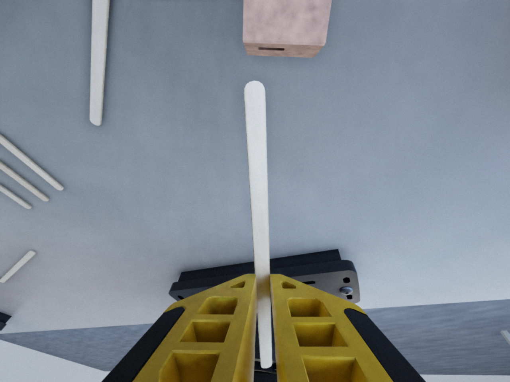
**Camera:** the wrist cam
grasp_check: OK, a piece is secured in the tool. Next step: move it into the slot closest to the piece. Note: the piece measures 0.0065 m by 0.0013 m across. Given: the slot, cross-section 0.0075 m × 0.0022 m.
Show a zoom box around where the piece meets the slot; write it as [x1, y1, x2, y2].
[190, 20, 340, 170]
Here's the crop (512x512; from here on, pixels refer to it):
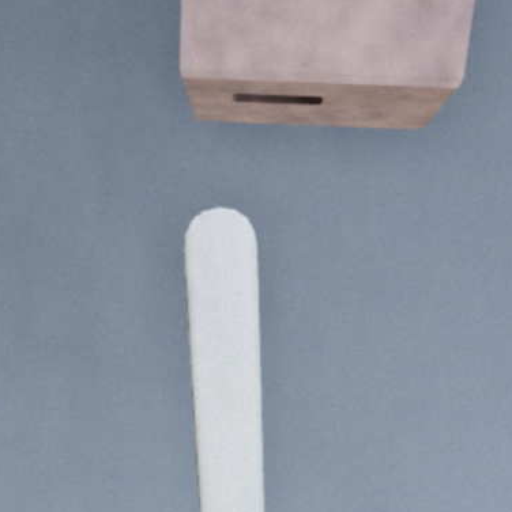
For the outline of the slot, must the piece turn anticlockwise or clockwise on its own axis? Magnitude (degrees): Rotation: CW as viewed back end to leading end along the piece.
Anticlockwise, 11 degrees
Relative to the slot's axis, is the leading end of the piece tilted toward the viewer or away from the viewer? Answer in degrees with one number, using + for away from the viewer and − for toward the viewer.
0
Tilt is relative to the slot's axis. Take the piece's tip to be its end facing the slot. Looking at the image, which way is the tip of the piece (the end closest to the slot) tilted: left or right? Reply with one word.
left
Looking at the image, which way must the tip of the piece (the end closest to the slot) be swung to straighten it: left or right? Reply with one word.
right
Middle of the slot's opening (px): (277, 99)
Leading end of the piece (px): (218, 208)
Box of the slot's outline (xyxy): [231, 93, 323, 104]
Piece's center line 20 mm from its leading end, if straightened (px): (208, 440)
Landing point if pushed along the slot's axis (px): (222, 96)
